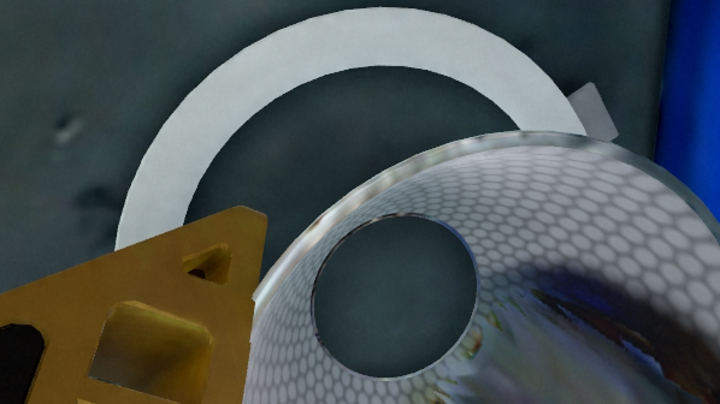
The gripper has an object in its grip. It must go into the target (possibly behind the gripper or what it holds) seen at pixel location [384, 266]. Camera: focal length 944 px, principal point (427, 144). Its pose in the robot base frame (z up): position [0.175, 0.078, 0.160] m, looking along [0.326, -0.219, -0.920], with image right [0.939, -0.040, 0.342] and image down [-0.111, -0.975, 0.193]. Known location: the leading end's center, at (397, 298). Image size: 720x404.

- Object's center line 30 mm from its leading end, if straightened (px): (464, 371)
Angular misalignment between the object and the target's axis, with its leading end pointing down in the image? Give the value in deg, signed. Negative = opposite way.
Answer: -1
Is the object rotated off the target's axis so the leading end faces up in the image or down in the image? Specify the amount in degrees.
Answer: Up, 1°
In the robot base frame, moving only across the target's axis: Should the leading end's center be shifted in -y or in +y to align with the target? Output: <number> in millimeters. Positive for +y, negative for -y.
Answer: 3.7
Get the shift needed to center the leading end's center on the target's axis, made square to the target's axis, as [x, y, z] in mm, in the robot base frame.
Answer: [-0.3, 3.7, 0.0]
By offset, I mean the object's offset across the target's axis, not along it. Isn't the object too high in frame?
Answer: No
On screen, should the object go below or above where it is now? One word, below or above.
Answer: above
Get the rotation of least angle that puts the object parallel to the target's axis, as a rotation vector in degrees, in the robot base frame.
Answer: [-1, 0, 0]
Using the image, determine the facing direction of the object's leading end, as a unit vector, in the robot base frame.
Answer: [0.01, 0.02, -1.00]
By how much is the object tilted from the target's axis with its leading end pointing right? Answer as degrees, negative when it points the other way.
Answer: 0
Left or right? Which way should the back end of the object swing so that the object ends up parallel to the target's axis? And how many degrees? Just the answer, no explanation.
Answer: 0°
